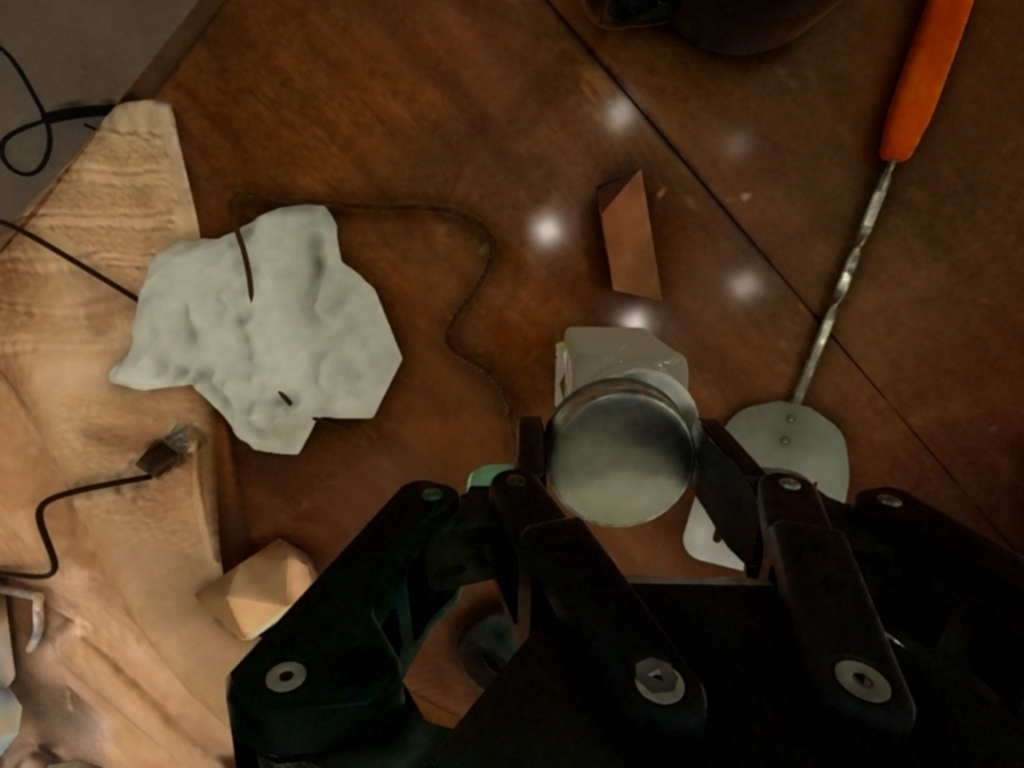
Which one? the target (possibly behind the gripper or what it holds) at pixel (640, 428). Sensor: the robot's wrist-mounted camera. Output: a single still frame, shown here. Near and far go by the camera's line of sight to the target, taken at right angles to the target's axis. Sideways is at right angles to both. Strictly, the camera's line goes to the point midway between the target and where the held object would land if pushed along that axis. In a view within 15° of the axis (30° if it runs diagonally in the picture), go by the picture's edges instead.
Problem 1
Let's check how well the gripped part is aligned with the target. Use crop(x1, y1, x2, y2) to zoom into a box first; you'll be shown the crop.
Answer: crop(420, 300, 780, 660)
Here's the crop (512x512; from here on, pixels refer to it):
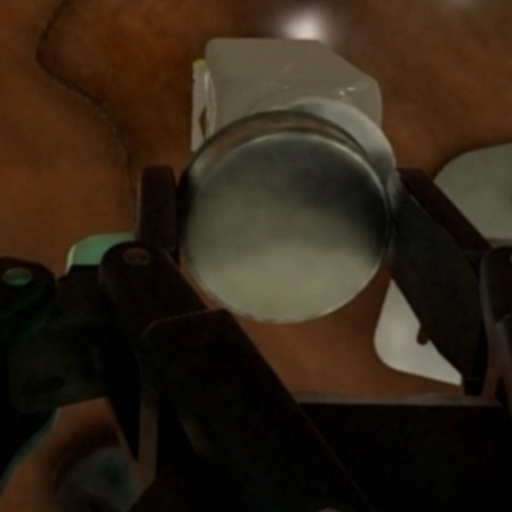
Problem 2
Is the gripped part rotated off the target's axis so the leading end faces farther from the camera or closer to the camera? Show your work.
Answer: If it were straight, the gripped part would be seen about 22° from end-on
It's seen about 25° from end-on
Its tail end leans 25 - 22 = 3° farther from the camera, so its leading end points closer to the camera
=> closer
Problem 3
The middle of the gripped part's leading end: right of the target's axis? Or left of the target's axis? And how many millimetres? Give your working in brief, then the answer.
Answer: Leading end at (276, 209), target at (313, 182)
Gap along the axis ≈ 15.2 mm
Pushed straight on, it lands at (267, 186)
Its miss has a component of 42.5 px left
Scale that way ≈ 4.32 px/mm
Offset = 42.5 / 4.32 = 9.8 mm
=> left, 9.8 mm
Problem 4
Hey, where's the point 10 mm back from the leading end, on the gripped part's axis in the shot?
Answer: (285, 228)
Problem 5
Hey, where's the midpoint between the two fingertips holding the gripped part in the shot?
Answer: (272, 201)
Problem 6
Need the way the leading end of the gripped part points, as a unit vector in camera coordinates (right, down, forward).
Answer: [0.01, -0.27, 0.96]
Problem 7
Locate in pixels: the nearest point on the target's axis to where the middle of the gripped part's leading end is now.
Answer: (326, 205)
